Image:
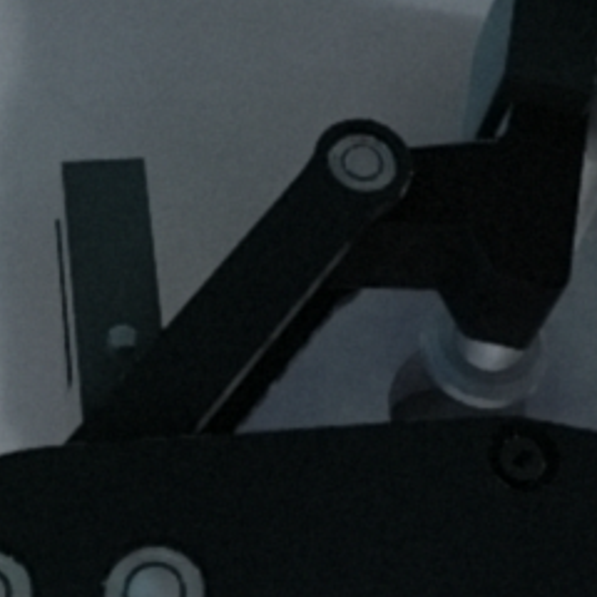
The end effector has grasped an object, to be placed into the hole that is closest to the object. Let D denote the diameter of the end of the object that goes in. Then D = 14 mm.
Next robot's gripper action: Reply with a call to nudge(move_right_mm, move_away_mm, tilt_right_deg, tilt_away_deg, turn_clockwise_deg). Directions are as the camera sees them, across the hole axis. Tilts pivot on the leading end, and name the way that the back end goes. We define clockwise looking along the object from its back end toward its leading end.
nudge(-0.3, -0.8, -2, -9, 0)
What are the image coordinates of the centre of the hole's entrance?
(457, 405)
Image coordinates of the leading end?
(480, 357)
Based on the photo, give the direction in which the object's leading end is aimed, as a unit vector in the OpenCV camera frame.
[-0.28, 0.64, 0.71]
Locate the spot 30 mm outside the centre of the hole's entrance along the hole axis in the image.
(503, 289)
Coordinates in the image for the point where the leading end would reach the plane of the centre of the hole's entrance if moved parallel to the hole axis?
(462, 400)
